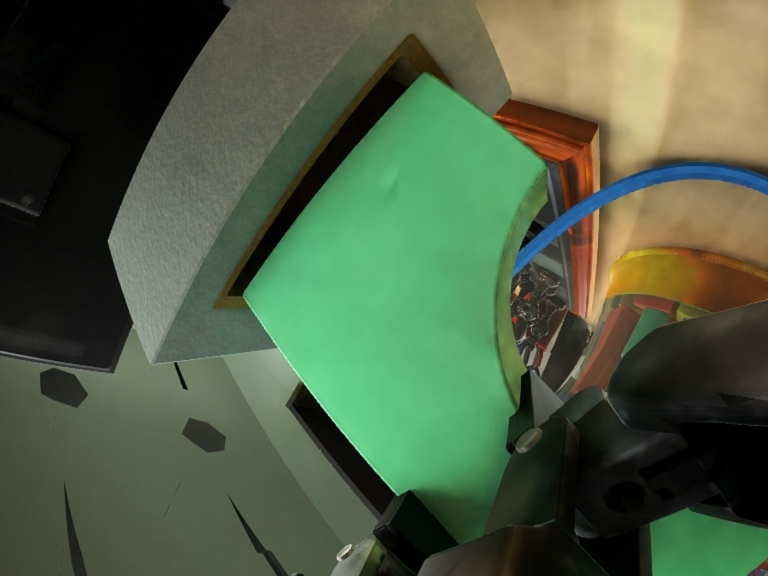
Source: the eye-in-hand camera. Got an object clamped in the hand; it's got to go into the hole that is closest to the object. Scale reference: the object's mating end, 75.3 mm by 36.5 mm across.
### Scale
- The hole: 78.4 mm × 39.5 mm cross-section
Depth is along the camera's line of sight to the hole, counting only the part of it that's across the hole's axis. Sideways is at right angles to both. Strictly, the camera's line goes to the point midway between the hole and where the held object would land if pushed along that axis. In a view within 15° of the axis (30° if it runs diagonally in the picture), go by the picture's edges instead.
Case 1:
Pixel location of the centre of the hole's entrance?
(345, 199)
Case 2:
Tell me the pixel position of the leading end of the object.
(355, 200)
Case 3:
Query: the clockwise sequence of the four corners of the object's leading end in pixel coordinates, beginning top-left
(423, 67), (459, 125), (313, 291), (239, 294)
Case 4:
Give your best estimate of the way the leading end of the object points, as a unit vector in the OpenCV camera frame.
[-0.64, -0.72, 0.28]
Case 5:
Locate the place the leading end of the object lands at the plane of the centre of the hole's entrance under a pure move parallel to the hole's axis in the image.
(350, 195)
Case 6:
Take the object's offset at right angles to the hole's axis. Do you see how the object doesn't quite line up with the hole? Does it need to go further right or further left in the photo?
It needs to go further left.
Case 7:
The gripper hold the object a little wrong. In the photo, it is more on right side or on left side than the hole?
Right side
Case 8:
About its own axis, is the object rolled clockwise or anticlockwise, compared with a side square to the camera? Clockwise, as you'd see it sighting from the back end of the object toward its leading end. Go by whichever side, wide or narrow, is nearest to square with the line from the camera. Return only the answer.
anticlockwise
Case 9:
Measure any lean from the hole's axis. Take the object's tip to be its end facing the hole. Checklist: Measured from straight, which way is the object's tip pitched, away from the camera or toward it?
The tip is pitched 4° toward the camera.
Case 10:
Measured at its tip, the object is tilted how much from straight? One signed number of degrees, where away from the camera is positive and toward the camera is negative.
-4°
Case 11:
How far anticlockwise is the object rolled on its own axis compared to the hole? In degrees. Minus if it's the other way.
-1
